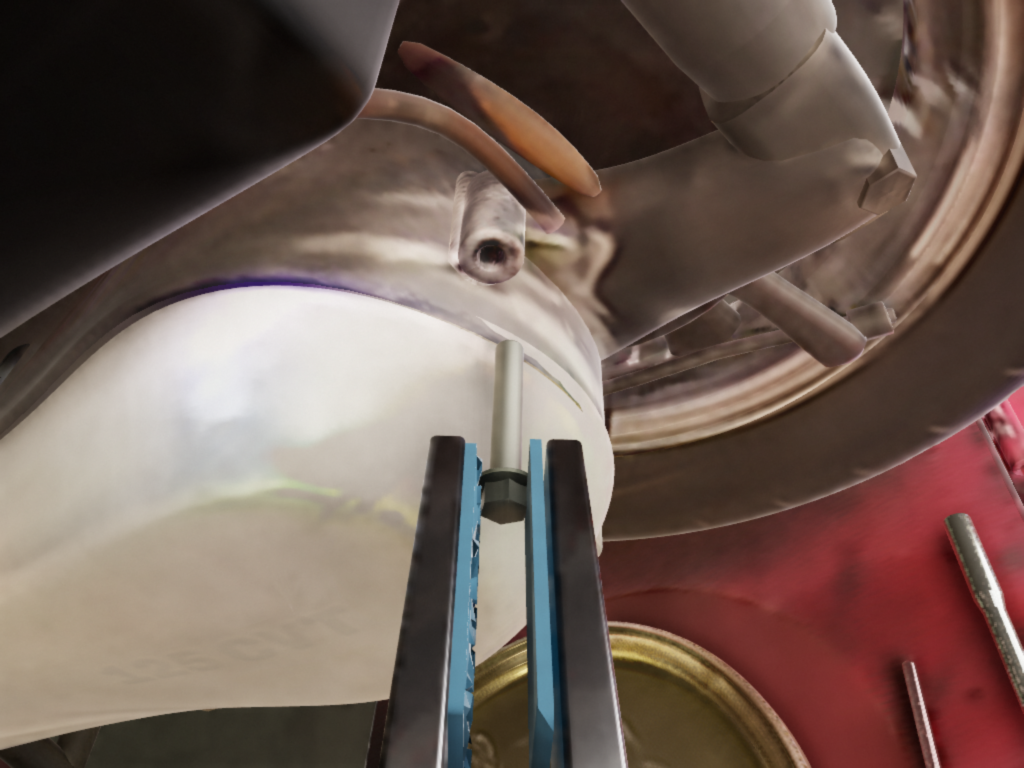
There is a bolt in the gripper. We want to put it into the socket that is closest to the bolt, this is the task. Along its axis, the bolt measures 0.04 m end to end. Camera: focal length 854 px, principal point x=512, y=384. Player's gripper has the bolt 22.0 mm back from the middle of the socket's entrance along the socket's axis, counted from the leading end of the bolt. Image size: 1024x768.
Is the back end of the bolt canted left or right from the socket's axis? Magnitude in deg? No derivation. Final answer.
right, 2°
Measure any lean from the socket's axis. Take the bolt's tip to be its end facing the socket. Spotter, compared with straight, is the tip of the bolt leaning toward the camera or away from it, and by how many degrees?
Toward the camera, 7°
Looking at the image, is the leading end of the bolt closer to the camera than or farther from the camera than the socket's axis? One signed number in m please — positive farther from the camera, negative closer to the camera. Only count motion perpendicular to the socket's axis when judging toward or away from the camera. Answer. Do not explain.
0.0064
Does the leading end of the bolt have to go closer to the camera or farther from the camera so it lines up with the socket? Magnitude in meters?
closer, 0.0064 m
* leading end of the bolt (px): x=509, y=347
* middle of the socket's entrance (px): x=490, y=258
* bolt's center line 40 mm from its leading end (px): x=504, y=513
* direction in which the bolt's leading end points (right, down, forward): [0.02, -0.77, 0.63]
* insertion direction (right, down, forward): [0.05, -0.69, 0.72]
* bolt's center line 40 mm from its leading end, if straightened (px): x=498, y=498
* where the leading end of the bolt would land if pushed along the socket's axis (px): x=514, y=283
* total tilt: 7°
